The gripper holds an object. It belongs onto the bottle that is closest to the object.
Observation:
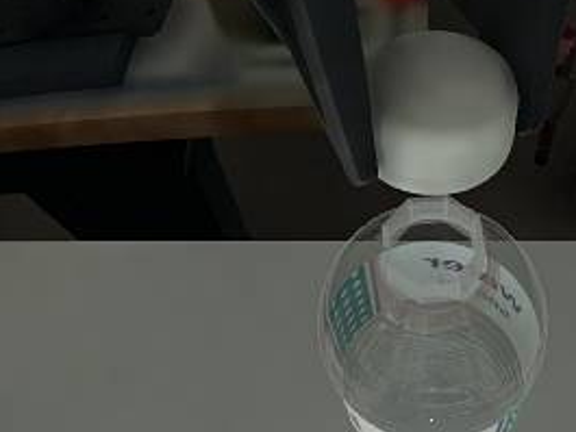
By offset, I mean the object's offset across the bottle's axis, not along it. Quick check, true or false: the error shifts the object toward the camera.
False
